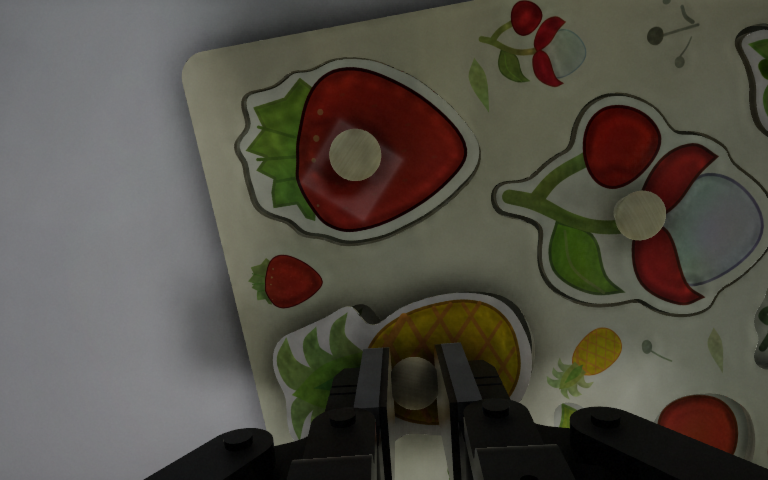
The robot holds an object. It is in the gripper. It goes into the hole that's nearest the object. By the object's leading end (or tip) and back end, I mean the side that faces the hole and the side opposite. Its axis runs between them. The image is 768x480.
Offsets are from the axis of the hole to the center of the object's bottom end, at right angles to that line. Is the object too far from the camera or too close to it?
Too close to the camera, by 3.7 mm.
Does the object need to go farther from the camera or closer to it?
Farther from the camera, by 3.7 mm.
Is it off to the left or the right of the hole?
left
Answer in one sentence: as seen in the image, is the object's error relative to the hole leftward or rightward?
Its error is leftward.
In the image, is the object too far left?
Yes
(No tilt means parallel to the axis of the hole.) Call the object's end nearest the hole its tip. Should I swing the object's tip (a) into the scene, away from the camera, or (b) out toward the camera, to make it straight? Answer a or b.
b
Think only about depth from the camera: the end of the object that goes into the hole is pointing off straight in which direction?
Away from the camera
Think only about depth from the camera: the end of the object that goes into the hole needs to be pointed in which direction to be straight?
Toward the camera
